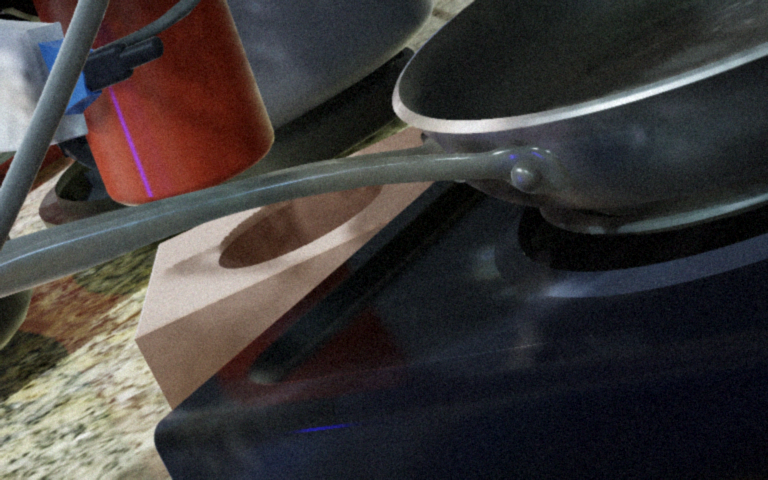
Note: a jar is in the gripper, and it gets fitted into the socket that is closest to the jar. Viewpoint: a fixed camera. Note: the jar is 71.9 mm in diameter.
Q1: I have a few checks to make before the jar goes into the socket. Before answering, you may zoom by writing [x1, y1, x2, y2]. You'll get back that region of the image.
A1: [0, 0, 450, 450]
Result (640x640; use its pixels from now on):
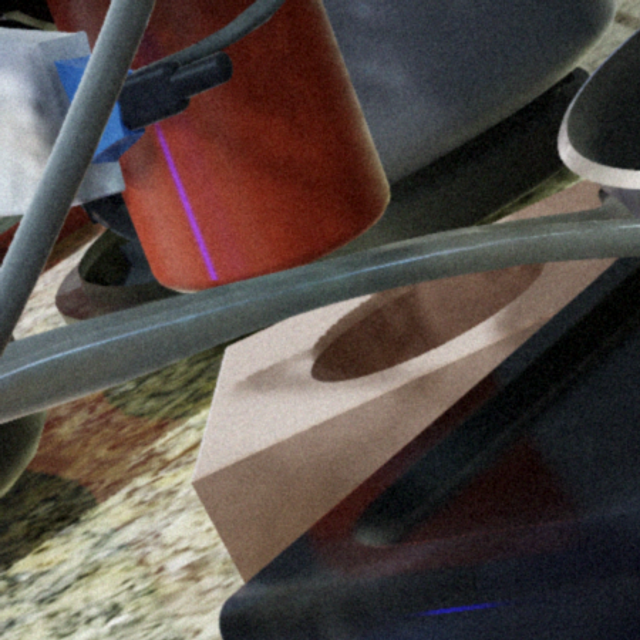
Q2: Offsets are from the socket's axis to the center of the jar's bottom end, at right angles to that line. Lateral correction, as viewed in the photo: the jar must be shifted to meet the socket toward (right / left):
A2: Right
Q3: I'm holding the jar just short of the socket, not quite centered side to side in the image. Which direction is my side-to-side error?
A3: Leftward.
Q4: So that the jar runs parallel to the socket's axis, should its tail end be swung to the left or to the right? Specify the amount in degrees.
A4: 7° left
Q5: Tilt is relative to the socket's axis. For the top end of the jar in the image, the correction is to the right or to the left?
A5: left
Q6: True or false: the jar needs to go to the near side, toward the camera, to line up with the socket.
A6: True
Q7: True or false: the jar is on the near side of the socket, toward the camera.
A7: False
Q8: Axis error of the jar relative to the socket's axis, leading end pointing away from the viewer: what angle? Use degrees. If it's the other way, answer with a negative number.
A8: +4
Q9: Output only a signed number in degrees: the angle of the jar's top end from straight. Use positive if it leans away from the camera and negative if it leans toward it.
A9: -4
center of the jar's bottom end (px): (276, 243)
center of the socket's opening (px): (427, 316)
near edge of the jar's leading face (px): (289, 274)
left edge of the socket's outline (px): (311, 375)
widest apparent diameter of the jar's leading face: 239 px
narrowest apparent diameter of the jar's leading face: 65 px
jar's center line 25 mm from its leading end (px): (246, 164)
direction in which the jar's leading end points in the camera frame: [0.31, 0.89, 0.32]
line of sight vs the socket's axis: 76°
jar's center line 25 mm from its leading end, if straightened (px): (236, 167)
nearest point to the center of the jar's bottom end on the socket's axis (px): (370, 204)
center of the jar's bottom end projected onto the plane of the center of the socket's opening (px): (333, 354)
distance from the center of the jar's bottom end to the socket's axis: 30.9 mm
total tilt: 8°
